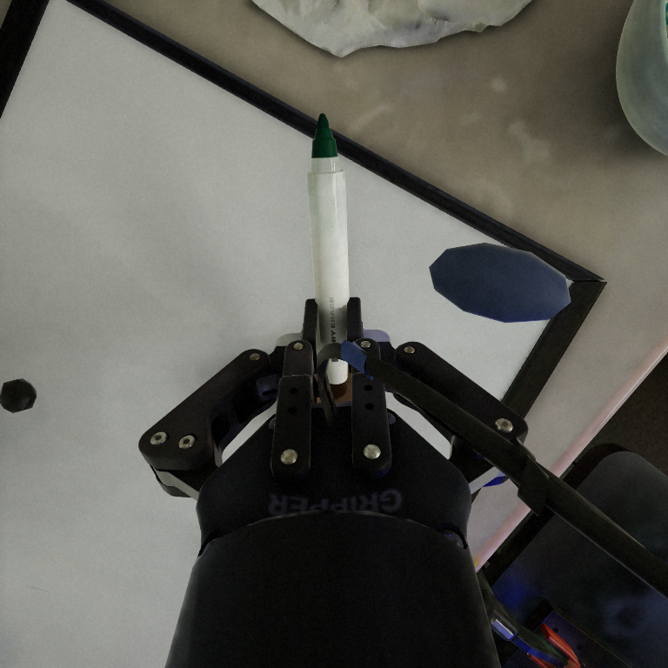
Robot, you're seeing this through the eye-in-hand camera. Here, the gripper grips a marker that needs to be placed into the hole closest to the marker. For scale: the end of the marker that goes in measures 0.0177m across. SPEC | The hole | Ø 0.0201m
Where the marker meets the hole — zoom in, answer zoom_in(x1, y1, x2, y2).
zoom_in(260, 260, 430, 430)
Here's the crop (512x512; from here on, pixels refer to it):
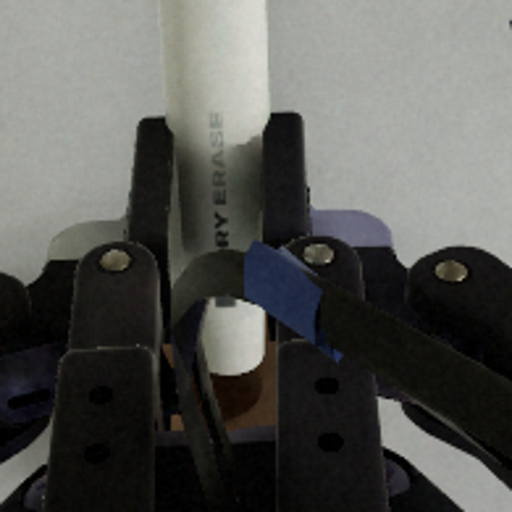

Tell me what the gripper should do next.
Tilt the marker's tail end 6.1° nearer to the camera, pivoting on its leading end. Shift the marker 4 mm to the left. Then guide it straight in.
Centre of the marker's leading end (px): [230, 357]
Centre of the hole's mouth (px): [212, 386]
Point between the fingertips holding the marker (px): [220, 163]
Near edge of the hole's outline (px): [214, 422]
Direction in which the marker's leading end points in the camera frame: [0.05, 0.88, 0.47]
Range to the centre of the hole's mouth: 22.6 cm
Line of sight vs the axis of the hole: 47.5°
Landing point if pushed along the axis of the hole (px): [231, 384]
